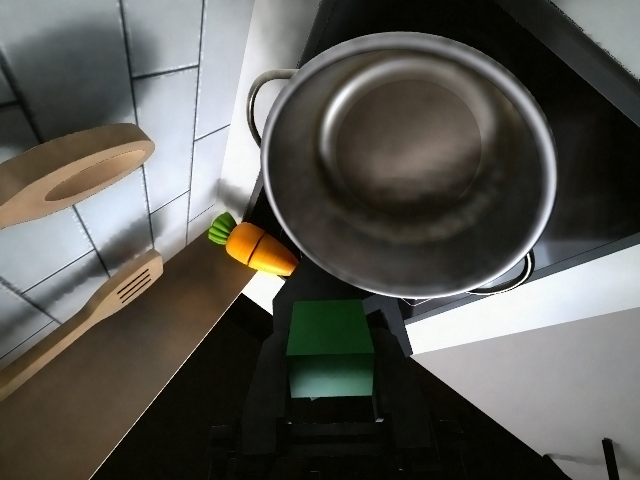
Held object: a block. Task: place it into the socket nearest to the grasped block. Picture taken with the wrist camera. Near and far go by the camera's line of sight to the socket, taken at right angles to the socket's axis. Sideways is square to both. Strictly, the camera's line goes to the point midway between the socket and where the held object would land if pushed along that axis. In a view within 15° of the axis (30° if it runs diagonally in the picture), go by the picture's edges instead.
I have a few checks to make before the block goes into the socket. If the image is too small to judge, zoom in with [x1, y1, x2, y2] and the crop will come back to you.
[180, 140, 480, 440]
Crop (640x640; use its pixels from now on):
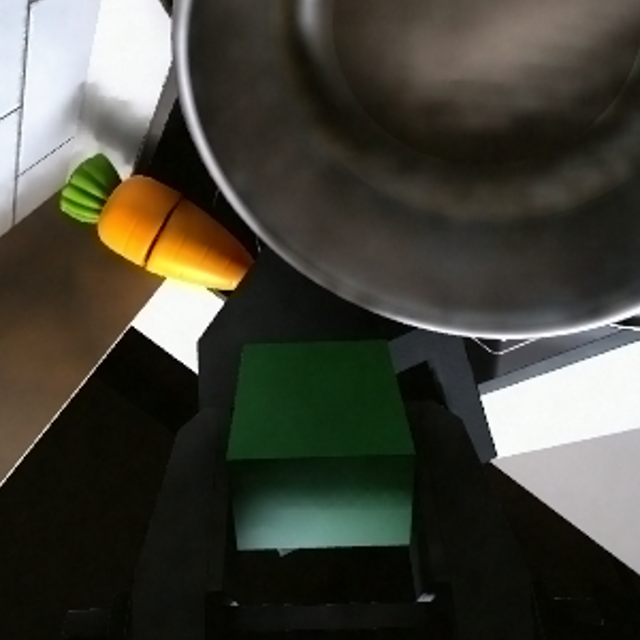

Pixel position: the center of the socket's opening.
(386, 420)

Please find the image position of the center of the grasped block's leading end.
(316, 382)

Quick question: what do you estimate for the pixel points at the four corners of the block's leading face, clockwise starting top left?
(243, 344), (386, 339), (384, 417), (250, 421)

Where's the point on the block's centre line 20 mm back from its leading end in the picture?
(319, 439)

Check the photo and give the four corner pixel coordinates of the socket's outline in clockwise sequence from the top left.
(306, 413), (437, 355), (460, 426), (340, 481)

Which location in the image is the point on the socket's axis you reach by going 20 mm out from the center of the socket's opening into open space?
(412, 472)

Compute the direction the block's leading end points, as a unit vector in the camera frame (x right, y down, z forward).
[0.00, -0.39, 0.92]

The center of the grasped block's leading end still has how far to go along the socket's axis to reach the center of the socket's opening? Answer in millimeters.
7.3 mm

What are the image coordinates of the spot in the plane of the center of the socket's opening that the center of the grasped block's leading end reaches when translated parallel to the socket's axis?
(310, 365)

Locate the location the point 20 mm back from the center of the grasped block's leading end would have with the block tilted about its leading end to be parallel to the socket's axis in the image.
(335, 436)

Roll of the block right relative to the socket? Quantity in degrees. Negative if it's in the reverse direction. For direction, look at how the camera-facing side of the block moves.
18

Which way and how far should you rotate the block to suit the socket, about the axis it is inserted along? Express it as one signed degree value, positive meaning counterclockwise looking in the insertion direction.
+18°

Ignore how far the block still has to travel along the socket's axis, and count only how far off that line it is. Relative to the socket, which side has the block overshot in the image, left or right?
Left

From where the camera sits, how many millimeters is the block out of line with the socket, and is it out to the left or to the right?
14.3 mm, to the left

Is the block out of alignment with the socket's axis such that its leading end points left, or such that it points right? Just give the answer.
right

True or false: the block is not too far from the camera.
True
